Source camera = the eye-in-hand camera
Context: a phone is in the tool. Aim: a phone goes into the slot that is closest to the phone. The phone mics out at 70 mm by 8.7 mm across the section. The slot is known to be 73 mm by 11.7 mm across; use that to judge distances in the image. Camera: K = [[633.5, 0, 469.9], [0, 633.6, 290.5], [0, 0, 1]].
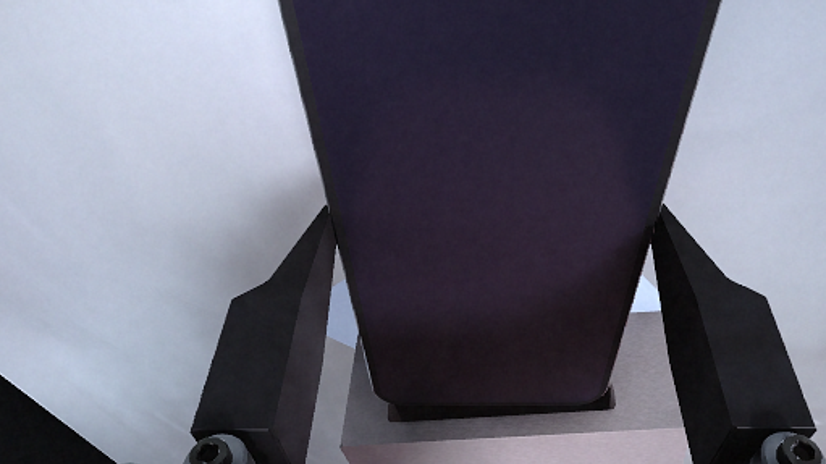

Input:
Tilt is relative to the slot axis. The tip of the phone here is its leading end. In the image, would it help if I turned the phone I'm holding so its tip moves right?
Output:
Yes
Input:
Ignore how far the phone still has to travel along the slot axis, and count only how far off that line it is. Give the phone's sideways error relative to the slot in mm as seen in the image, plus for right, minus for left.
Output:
-3 mm
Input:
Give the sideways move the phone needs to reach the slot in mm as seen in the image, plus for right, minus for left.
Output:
+3 mm
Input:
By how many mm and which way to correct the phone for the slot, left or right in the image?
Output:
3 mm right
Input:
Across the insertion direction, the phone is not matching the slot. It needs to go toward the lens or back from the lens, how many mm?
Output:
Back from the lens, 2 mm.
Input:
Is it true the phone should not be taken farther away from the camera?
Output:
No
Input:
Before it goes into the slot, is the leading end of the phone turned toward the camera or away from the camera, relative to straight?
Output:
away
